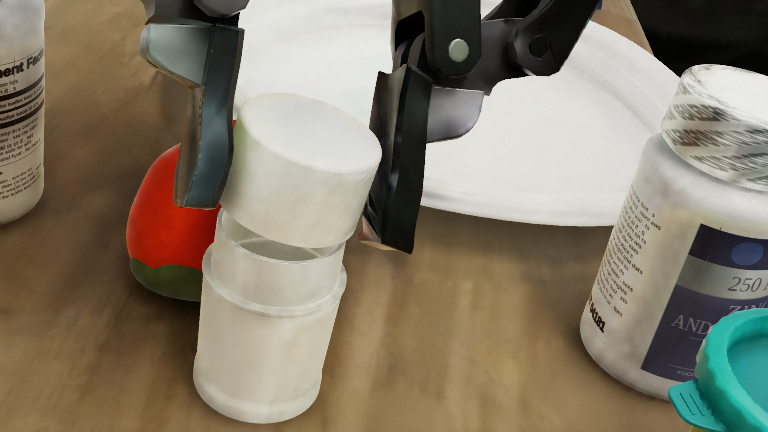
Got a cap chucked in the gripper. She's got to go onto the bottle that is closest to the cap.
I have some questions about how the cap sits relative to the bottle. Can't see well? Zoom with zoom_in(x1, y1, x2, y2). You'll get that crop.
zoom_in(170, 70, 390, 290)
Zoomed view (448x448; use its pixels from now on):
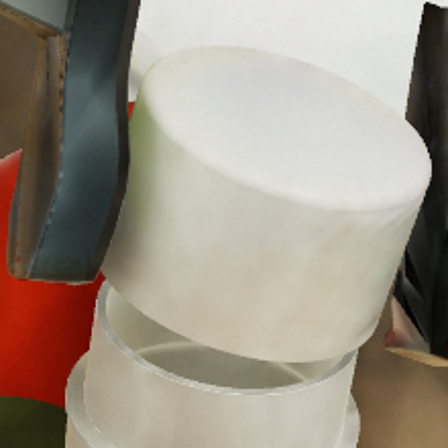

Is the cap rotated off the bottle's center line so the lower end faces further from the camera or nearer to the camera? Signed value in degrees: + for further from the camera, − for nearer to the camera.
-1

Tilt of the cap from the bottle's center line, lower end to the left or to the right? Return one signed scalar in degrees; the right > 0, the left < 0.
-9

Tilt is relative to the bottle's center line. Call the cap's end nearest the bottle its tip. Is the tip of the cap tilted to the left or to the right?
The tip is tilted to the left.
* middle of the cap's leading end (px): [237, 272]
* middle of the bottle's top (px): [229, 314]
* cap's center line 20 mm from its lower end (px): [291, 115]
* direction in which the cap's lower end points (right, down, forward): [-0.33, 0.81, 0.48]
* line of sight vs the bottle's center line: 58°
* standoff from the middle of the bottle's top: 5 mm
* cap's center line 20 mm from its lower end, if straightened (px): [261, 110]
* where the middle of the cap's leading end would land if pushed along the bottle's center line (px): [230, 312]
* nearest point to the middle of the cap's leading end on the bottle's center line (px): [235, 274]
